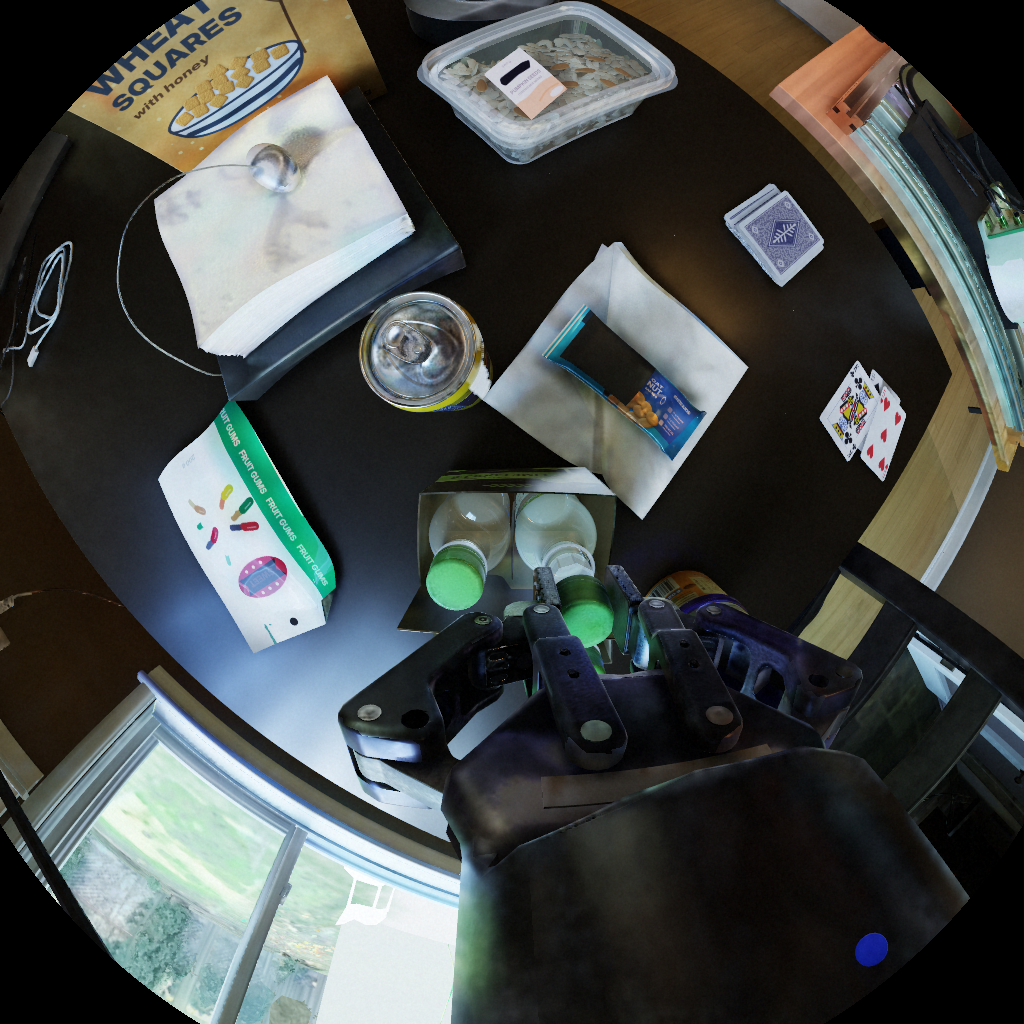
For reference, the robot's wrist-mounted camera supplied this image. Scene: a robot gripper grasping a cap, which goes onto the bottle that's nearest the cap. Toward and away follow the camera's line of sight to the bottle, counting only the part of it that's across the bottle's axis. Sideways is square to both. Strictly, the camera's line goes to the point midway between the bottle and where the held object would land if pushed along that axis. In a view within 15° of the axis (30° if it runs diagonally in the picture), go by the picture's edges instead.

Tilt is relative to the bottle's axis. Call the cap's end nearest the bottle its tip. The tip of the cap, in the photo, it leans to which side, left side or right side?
right
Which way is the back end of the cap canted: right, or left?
It's canted left.
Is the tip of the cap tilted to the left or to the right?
The tip is tilted to the right.
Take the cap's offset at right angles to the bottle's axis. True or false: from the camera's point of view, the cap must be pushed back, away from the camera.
False
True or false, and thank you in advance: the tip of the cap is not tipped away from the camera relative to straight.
True
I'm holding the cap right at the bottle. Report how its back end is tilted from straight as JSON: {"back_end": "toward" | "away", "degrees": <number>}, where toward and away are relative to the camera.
{"back_end": "away", "degrees": 8.2}
